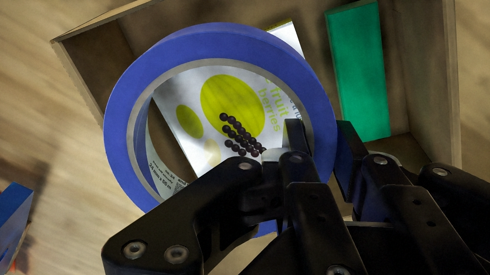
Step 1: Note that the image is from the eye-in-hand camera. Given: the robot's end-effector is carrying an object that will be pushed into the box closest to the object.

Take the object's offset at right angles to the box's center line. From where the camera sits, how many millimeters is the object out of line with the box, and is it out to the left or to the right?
26.7 mm, to the left
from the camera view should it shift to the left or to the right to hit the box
to the right
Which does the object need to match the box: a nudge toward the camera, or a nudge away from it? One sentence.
It needs a nudge away from the camera.
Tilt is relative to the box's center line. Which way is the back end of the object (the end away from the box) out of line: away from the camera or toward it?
Toward it
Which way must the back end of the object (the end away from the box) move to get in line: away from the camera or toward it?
Away from the camera
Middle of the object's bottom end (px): (224, 128)
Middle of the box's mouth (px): (277, 128)
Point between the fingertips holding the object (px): (314, 138)
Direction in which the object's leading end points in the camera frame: [0.02, -0.43, 0.90]
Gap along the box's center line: 0.42 cm
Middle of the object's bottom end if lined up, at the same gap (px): (277, 132)
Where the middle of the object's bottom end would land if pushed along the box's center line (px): (225, 124)
